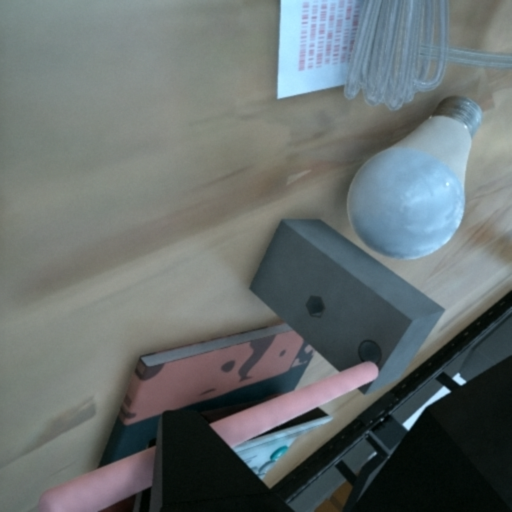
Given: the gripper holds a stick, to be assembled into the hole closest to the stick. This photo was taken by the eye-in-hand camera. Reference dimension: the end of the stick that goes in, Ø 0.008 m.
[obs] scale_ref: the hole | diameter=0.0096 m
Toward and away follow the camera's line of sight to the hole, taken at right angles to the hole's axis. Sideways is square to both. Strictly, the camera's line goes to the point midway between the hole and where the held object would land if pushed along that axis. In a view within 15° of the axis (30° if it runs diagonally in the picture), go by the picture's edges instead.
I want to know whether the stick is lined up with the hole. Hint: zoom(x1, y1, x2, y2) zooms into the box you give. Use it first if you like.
zoom(310, 310, 410, 410)
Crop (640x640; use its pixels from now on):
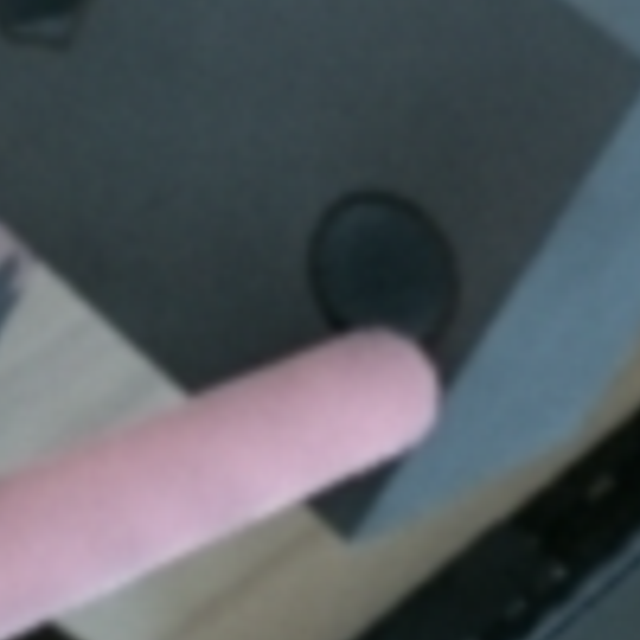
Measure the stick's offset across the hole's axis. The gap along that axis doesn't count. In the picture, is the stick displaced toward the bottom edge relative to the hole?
Yes
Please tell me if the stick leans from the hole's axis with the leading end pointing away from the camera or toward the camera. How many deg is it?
0°
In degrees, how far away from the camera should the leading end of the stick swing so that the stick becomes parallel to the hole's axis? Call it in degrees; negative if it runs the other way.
0
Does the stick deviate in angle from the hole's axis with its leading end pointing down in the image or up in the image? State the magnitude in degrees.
0°
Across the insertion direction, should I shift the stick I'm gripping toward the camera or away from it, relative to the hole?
I should shift it away from the camera.
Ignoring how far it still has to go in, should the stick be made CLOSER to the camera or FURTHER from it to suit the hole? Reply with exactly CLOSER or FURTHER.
FURTHER
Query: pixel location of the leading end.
(394, 383)
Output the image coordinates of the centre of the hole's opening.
(382, 274)
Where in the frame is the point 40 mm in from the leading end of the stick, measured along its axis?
(55, 532)
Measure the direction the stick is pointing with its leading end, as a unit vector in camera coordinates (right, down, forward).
[0.66, -0.04, 0.75]
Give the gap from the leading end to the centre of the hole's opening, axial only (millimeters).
7.2 mm
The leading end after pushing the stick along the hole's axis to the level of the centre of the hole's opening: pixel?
(446, 361)
